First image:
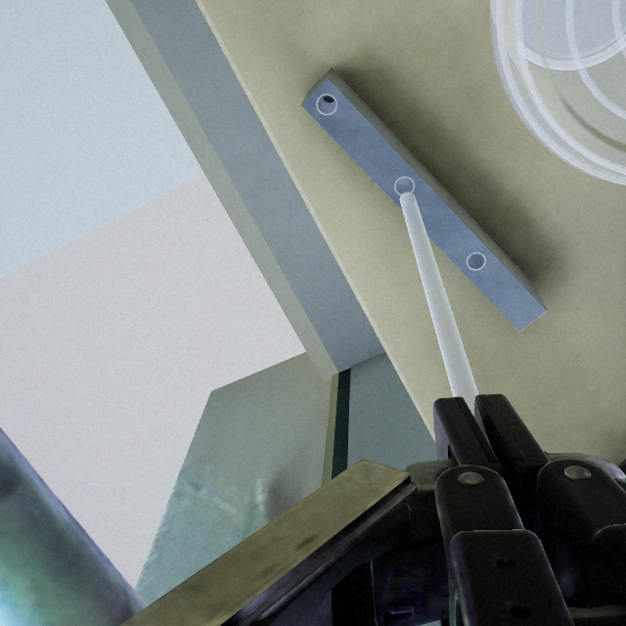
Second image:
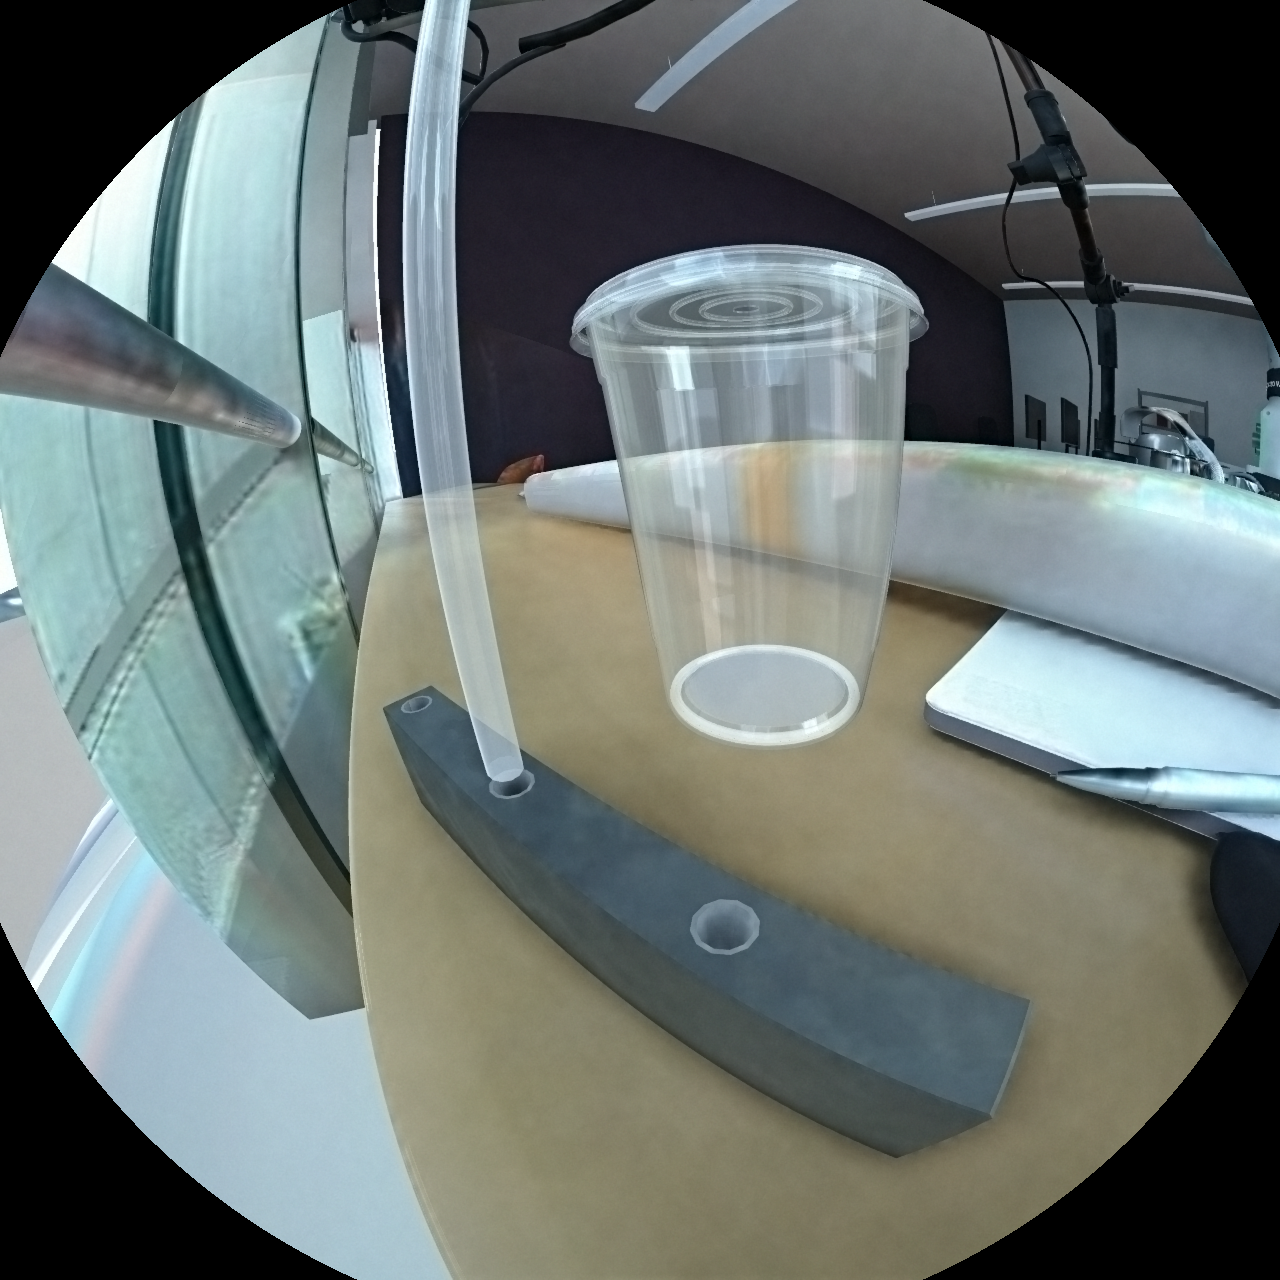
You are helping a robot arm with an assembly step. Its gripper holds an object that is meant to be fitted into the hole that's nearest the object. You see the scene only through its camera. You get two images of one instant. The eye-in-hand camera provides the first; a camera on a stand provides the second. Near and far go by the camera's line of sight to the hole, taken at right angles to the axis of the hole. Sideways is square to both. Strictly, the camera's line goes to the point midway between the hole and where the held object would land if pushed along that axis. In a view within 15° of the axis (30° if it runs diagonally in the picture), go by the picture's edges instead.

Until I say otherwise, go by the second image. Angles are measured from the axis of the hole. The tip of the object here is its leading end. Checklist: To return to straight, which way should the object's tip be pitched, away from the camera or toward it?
The tip should be pitched 7° toward the camera.
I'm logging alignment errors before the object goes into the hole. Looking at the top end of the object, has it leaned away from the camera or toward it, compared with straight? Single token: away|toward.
toward
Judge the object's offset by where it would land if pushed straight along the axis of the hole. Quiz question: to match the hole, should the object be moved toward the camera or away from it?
Away from it
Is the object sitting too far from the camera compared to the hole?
No
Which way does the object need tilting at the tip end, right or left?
Right
